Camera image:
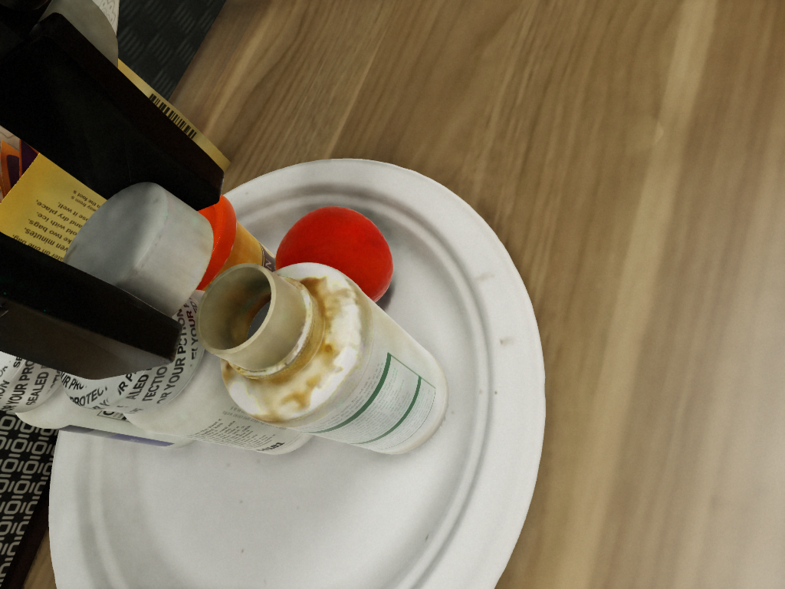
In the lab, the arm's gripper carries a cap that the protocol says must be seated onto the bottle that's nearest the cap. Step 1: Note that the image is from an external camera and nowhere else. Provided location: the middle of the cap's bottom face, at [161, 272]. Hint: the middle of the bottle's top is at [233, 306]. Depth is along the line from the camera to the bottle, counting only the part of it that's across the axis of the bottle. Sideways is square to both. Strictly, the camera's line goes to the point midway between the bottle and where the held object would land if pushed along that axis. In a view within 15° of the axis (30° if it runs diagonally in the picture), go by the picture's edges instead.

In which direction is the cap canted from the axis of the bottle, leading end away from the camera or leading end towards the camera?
Towards

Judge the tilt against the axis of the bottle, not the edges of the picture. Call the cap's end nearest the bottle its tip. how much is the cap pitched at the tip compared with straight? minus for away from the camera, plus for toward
+5.0°

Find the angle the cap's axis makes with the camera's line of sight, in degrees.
61.1°

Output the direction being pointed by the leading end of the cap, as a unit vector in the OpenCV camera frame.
[0.44, 0.45, 0.78]

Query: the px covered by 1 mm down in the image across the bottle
4.8

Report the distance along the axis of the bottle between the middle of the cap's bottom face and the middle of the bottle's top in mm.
14.9 mm

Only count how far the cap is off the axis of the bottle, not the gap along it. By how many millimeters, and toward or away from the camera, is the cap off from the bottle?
5.8 mm away from the camera.

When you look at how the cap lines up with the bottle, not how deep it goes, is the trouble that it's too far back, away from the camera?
Yes

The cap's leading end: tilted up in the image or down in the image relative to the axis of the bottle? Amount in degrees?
Down, 1.5°

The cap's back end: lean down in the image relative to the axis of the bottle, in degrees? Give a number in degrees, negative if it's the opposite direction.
-1.5

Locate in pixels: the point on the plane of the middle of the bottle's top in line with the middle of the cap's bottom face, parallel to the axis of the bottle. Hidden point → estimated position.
[215, 301]

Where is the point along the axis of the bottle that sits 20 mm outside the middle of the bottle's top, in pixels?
[158, 264]

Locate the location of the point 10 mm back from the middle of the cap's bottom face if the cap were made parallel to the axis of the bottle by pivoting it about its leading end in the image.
[116, 247]

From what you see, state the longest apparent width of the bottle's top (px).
102 px

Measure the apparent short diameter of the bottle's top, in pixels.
69 px
